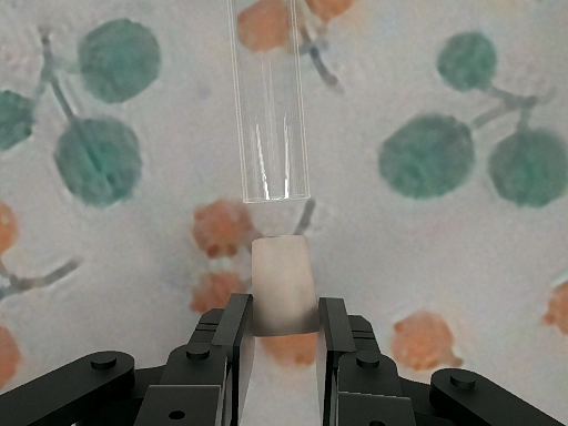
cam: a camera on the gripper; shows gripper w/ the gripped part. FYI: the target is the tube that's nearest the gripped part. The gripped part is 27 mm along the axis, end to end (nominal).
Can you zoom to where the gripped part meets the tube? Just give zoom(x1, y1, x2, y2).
zoom(170, 180, 370, 380)
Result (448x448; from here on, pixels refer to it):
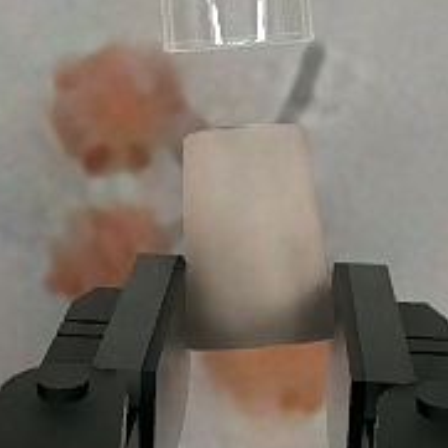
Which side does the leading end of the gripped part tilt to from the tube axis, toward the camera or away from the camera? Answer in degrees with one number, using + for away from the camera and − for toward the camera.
11
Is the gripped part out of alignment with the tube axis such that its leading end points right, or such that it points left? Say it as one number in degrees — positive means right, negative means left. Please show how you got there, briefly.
Leading end at (244, 131)
20 mm back along its center line: (257, 287)
If it were straight, that would be at (257, 284)
The difference has a component of 0.5 px left
At about 7.77 px/mm, that's 0.5 / 7.77 = 0.1 mm
Its rear end leans asin(0.1 / 20) = 0° that way
Answer: 0
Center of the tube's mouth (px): (239, 46)
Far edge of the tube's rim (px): (239, 46)
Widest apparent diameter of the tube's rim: 130 px
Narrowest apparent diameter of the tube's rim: 1 px
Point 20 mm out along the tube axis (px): (251, 198)
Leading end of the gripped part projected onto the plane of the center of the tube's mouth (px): (237, 46)
